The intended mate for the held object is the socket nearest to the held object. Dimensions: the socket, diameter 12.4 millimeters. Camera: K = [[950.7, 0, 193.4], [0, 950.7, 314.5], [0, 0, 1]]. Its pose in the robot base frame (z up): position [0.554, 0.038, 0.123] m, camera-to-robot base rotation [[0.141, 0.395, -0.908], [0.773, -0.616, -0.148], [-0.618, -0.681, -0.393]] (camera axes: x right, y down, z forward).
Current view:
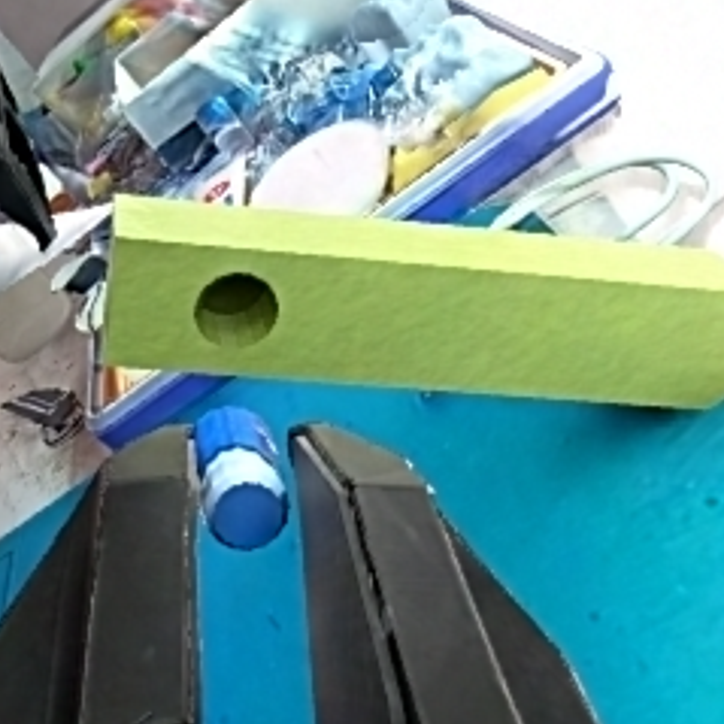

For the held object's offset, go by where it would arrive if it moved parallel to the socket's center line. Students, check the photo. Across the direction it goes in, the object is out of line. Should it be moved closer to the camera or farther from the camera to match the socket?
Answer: Closer

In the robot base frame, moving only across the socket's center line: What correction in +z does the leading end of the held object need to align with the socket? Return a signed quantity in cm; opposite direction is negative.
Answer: 0.12

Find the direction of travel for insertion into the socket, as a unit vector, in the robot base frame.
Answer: [-1.00, 0.08, 0.00]

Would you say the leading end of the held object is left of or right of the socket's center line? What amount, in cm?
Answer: 0.50 cm left

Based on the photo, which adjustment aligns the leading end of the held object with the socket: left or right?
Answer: right

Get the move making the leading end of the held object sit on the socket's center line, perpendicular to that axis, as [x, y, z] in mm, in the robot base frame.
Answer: [0.5, 6.2, 1.2]

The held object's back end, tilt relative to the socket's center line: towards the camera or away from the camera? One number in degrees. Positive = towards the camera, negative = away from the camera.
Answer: 13

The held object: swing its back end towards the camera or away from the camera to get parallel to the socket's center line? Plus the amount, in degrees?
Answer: 13° away

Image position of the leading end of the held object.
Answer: (228, 447)

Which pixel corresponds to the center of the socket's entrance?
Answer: (236, 311)

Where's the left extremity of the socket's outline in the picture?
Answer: (194, 321)

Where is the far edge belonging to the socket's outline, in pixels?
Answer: (244, 348)

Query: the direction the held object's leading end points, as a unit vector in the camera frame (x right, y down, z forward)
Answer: [-0.07, -0.23, 0.97]

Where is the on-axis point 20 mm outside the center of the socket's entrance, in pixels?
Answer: (254, 380)

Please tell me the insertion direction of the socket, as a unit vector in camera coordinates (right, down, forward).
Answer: [-0.08, -0.44, 0.89]

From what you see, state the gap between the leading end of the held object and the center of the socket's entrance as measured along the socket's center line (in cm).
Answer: 2.77

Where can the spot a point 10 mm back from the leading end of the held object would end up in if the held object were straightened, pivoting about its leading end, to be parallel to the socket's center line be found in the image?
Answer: (238, 497)

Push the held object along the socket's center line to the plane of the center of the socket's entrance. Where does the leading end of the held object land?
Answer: (208, 341)
